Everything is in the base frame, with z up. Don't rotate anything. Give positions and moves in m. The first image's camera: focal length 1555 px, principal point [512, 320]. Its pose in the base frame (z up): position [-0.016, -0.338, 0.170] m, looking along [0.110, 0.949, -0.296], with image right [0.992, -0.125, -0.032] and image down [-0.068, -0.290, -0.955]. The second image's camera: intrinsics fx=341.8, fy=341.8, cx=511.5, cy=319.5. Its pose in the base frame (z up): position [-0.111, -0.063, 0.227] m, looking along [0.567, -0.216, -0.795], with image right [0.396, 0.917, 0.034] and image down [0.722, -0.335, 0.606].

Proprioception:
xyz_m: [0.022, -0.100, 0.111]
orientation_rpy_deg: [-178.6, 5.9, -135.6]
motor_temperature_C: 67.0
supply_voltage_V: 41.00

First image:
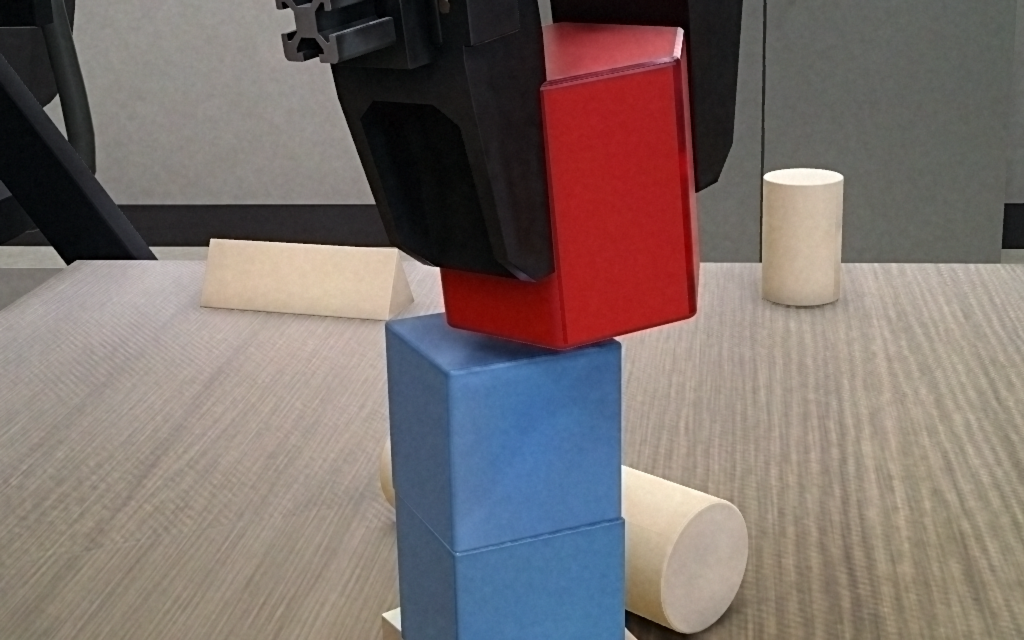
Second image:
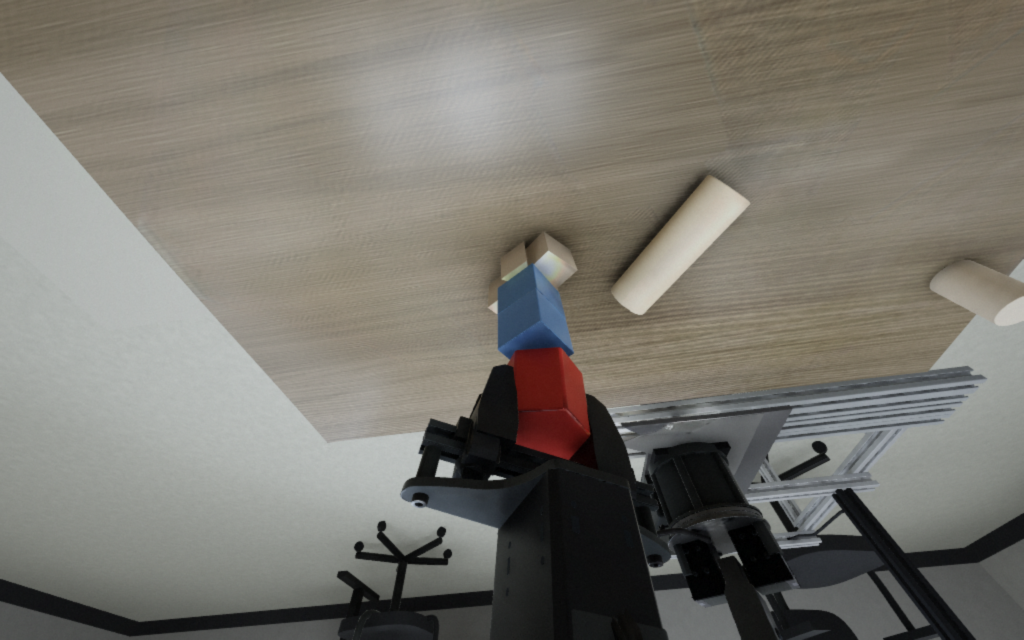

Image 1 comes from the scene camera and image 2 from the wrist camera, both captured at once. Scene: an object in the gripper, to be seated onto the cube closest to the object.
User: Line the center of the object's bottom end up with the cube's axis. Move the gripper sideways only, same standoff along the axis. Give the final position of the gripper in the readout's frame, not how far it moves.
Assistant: [0.010, -0.097, 0.111]
